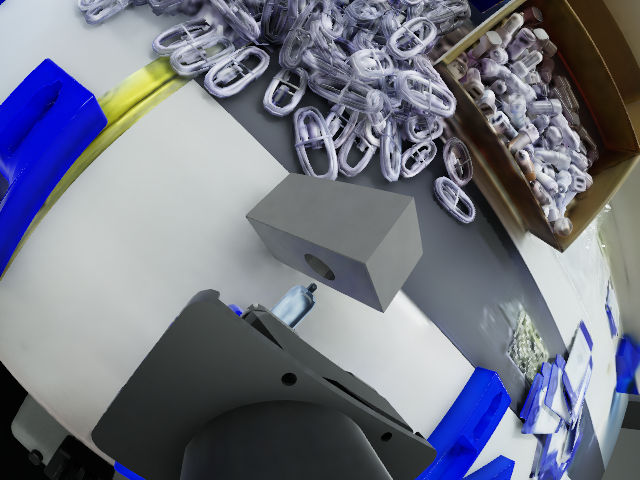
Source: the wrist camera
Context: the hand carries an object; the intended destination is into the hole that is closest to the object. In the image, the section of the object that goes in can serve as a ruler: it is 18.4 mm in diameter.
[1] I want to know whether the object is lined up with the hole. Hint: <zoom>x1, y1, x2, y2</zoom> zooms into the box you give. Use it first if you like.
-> <zoom>270, 240, 370, 340</zoom>
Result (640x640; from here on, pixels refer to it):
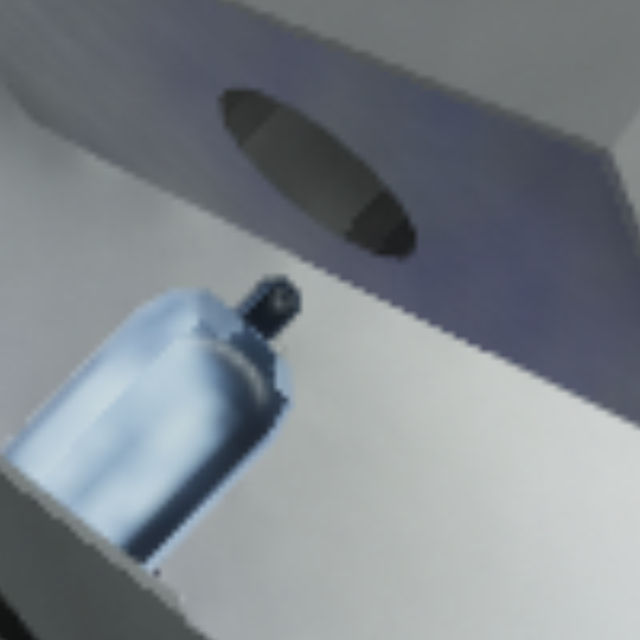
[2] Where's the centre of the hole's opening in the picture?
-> x=316, y=175
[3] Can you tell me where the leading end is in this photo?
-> x=292, y=284
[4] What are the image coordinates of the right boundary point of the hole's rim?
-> x=413, y=255
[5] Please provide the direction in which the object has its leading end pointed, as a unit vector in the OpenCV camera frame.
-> [0.69, -0.71, 0.15]
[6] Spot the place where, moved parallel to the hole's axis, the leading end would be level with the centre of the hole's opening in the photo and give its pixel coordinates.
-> x=350, y=213
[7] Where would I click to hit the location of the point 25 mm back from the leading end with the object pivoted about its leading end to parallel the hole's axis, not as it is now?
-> x=126, y=482
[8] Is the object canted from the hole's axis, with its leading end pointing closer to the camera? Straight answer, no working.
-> yes
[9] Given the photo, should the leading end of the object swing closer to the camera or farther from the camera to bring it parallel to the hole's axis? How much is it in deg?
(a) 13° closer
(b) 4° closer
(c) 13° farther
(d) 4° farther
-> c
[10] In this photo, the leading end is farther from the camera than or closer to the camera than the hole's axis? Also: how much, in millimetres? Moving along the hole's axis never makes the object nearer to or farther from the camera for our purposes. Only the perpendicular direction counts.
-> farther, 2.4 mm
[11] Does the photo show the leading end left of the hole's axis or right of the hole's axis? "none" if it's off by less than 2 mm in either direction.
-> right
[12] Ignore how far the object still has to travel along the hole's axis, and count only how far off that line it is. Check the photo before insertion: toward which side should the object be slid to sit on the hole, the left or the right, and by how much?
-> The left, 5.0 mm
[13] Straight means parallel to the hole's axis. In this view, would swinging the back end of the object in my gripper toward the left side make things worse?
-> Yes
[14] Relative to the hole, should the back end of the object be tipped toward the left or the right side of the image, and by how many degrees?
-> Toward the right side, 4 degrees
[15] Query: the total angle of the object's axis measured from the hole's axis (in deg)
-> 14°
